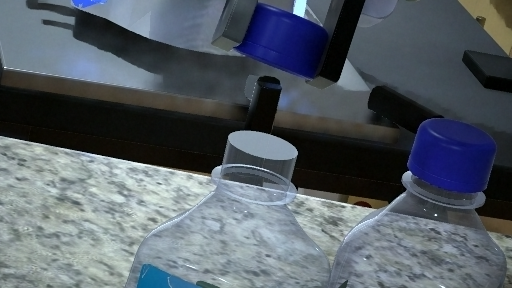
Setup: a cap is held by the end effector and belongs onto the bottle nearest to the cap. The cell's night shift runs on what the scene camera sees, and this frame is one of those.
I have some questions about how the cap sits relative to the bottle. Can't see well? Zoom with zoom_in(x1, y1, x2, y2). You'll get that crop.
zoom_in(140, 0, 370, 230)
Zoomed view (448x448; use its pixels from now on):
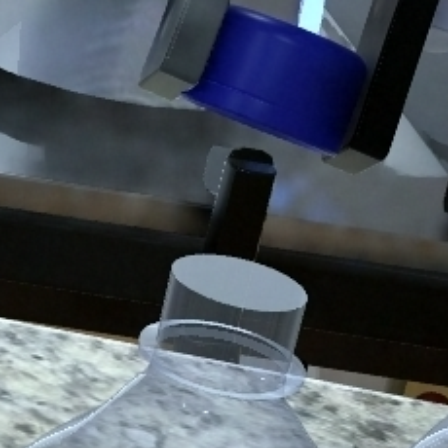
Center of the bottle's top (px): [239, 282]
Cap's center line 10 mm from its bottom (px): [276, 73]
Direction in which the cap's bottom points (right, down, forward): [-0.36, 0.93, 0.01]
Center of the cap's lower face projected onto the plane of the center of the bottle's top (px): [221, 261]
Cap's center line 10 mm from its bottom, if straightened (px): [269, 73]
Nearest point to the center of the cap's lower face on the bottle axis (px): [274, 144]

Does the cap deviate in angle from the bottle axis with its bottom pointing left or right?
Left

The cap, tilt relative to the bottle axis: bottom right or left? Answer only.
Left

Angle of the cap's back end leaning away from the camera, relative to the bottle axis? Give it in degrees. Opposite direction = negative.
19

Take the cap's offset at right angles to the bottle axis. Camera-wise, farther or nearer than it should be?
Farther

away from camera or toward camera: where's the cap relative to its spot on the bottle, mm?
away from camera, 8 mm
